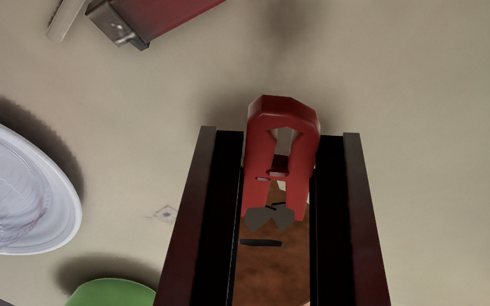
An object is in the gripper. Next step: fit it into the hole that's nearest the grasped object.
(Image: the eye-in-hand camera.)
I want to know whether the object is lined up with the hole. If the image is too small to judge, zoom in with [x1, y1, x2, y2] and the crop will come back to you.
[150, 46, 410, 306]
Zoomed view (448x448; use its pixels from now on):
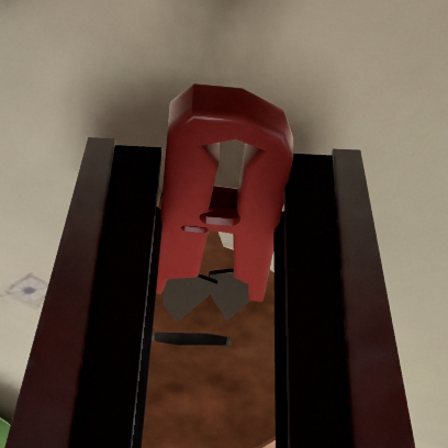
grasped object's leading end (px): (201, 319)
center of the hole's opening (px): (191, 339)
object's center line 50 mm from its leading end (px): (214, 249)
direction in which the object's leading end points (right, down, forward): [-0.01, 0.42, 0.91]
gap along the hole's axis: 17.6 mm
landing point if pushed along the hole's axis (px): (195, 357)
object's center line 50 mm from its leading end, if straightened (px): (225, 180)
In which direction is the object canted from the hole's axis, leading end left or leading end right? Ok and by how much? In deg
0 degrees
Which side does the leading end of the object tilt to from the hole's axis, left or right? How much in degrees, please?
0 degrees
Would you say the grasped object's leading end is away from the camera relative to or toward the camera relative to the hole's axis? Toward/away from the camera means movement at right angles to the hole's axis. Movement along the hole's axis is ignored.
toward
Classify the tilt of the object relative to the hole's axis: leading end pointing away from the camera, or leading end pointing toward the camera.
away
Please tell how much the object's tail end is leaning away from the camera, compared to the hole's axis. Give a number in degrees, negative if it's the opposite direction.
-19
